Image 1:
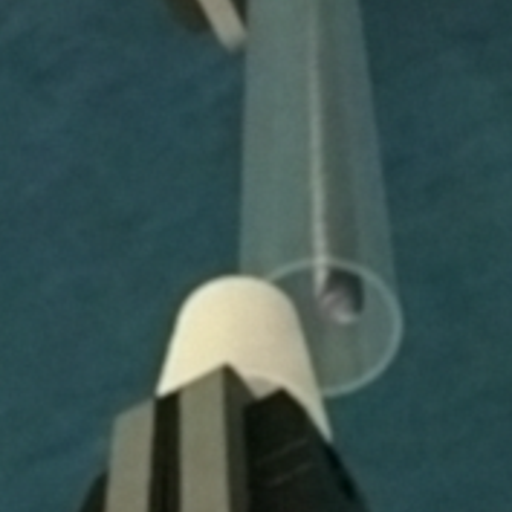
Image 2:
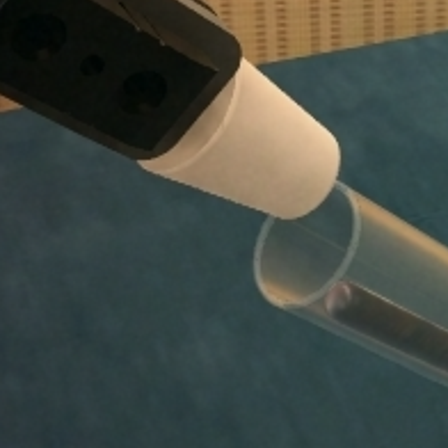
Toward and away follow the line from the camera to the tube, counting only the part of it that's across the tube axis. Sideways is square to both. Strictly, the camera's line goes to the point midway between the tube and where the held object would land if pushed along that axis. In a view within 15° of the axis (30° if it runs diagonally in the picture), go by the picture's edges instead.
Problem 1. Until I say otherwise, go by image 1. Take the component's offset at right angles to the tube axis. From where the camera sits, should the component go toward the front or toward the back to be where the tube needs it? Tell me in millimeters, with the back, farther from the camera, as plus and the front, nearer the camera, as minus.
+2.1 mm
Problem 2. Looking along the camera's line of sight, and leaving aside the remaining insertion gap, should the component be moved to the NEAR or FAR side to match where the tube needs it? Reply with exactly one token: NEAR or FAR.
FAR
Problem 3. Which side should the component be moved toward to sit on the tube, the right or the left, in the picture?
right
